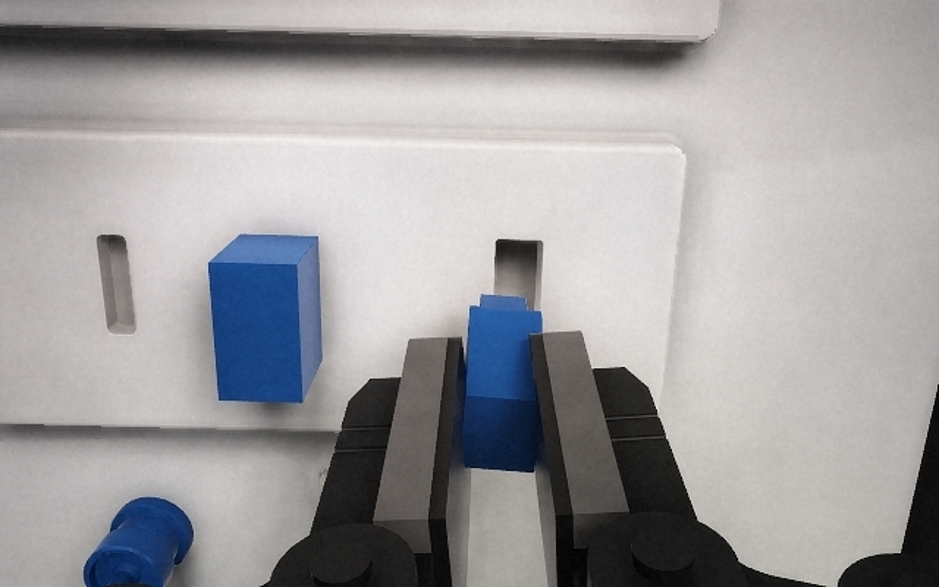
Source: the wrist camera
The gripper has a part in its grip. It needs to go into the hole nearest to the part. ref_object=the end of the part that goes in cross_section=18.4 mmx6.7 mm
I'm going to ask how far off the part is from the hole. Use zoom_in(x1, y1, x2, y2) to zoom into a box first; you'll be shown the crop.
zoom_in(320, 150, 650, 480)
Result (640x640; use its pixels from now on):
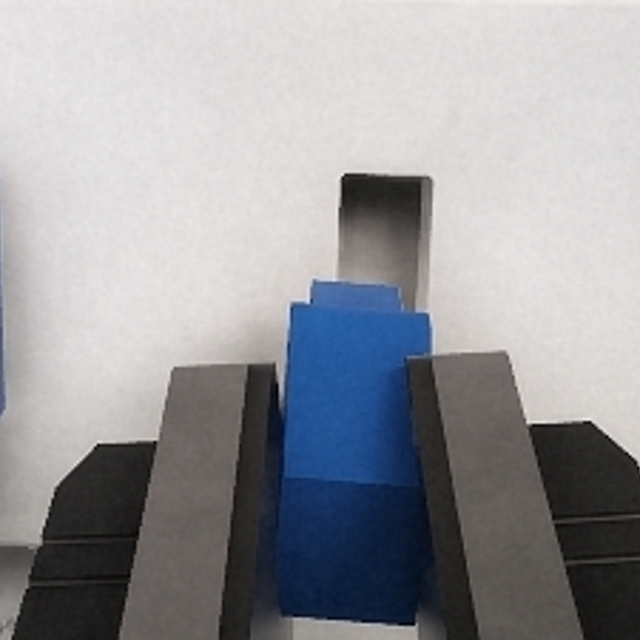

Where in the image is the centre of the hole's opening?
x=383, y=289

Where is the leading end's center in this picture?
x=345, y=395

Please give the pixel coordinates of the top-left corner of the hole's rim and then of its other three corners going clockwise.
x=339, y=176, x=431, y=177, x=425, y=397, x=336, y=396

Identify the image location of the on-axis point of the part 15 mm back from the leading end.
x=347, y=478

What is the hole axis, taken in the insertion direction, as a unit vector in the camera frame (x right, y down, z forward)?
[0.01, -0.32, 0.95]

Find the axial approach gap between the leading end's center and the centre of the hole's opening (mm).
9.9

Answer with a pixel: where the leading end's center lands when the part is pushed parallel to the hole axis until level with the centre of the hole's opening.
x=342, y=349

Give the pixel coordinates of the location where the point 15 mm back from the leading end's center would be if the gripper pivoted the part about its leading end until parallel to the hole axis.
x=349, y=479

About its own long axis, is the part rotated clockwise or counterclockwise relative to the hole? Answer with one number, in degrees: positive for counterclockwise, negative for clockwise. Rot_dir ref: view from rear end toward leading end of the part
-4

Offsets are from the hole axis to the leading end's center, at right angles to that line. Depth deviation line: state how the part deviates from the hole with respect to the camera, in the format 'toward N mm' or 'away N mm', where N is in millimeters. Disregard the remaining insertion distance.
away 4.9 mm

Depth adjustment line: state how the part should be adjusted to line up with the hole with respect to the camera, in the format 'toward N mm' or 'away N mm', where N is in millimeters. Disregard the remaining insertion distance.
toward 4.9 mm

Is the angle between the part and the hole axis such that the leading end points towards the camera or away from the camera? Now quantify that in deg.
0°

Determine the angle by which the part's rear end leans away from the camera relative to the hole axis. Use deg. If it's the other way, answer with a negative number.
0
